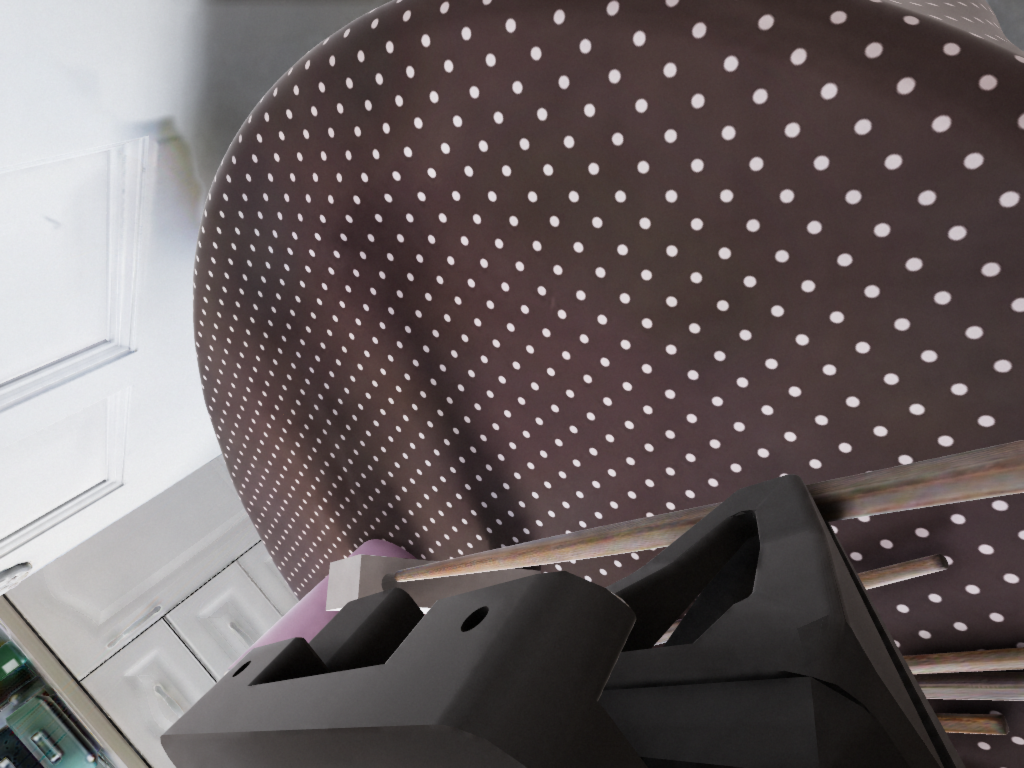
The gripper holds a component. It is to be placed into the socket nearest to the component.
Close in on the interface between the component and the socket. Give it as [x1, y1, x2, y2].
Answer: [350, 520, 450, 620]
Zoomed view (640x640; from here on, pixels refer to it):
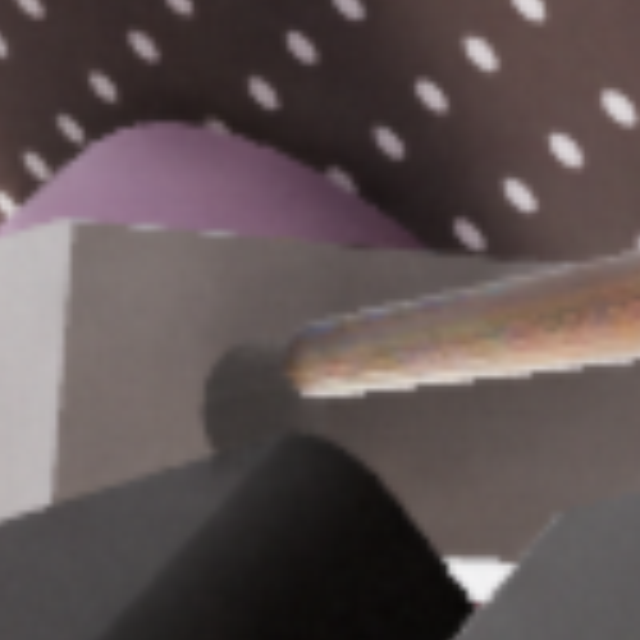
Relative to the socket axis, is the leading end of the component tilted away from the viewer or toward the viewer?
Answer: away
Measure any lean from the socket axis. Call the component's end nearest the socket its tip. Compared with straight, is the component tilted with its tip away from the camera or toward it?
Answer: It's tilted with its tip away from the camera.
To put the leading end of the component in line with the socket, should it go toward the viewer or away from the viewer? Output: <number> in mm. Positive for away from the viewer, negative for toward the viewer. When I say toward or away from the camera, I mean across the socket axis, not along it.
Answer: -1.9
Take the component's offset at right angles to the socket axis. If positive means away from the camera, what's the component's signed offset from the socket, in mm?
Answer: +1.9 mm
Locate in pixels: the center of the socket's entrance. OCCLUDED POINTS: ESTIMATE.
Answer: (264, 408)
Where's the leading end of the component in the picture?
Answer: (313, 359)
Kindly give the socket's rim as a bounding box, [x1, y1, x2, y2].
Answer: [201, 336, 325, 481]
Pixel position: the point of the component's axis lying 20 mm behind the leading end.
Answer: (453, 334)
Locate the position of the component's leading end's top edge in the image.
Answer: (307, 322)
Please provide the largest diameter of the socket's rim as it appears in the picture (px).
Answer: 146
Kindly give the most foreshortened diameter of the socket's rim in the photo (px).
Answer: 124
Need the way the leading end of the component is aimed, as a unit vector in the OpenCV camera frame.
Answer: [-0.58, 0.31, 0.76]
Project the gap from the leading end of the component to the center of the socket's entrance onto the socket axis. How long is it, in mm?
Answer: 3.9 mm
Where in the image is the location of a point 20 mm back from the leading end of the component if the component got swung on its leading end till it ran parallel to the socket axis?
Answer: (471, 326)
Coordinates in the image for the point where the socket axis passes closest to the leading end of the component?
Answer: (292, 402)
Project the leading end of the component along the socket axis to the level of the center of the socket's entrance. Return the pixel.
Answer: (284, 365)
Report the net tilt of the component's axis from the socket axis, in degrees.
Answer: 4.0
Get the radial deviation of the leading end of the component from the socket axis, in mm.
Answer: 3.1
